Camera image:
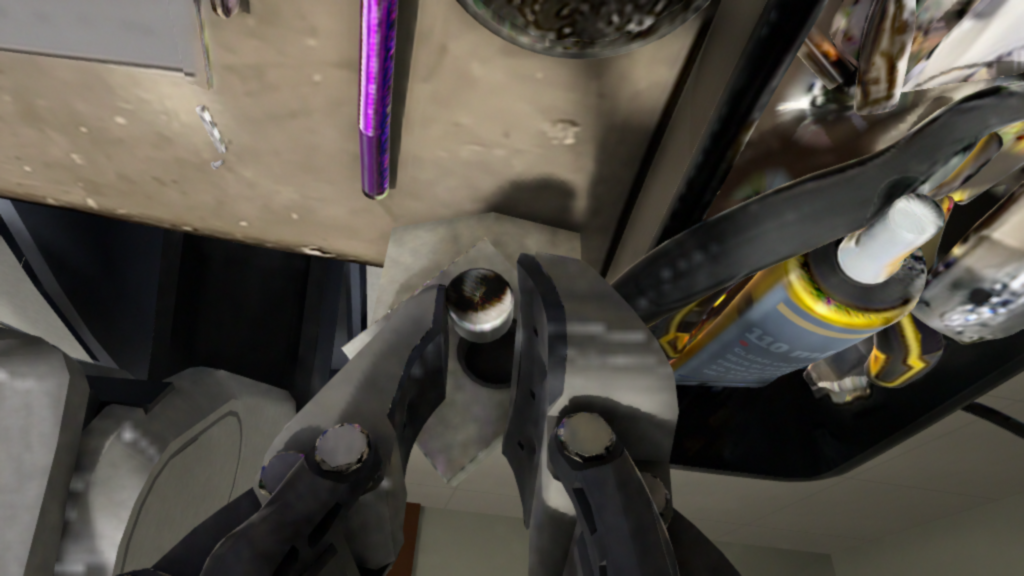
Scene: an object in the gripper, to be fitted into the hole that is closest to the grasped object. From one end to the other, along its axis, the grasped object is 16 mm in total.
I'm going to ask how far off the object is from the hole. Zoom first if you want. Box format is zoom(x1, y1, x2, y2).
zoom(420, 250, 610, 440)
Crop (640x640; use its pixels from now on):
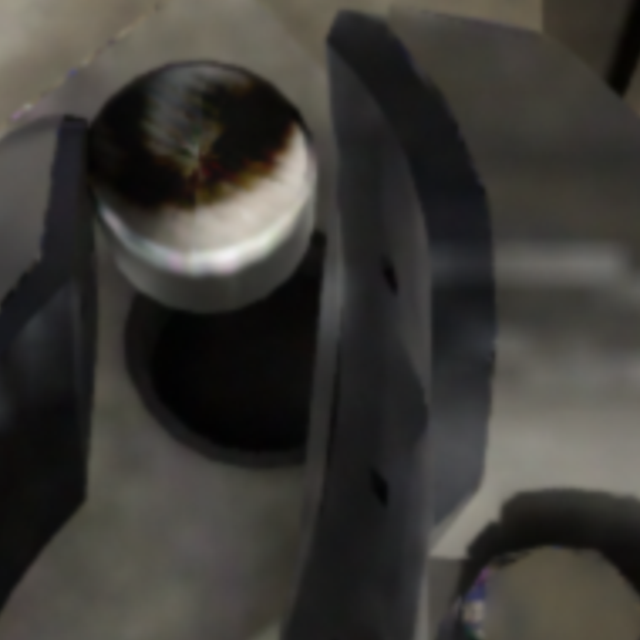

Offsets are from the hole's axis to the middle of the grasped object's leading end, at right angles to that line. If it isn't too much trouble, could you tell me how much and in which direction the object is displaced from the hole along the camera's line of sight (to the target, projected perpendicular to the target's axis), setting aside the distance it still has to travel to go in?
5.1 mm away from the camera

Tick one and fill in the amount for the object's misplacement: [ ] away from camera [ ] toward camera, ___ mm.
Away from camera, 5.1 mm

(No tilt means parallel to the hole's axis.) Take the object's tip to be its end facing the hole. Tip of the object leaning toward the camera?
No

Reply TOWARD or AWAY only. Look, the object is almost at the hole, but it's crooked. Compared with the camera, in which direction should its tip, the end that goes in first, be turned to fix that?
TOWARD

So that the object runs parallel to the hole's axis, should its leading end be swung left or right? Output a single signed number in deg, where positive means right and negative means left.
1

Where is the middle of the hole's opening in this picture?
x=262, y=340

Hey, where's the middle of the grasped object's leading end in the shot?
x=208, y=218

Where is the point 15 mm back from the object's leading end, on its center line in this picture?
x=202, y=162

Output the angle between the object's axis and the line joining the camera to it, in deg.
14 degrees

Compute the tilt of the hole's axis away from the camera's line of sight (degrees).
14 degrees

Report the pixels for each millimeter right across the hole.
13.0

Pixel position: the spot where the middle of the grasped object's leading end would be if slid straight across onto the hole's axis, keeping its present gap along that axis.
x=255, y=282

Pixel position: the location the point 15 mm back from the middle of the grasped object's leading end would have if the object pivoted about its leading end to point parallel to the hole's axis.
x=194, y=146

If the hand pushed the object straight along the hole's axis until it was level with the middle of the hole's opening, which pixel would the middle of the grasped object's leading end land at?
x=219, y=282
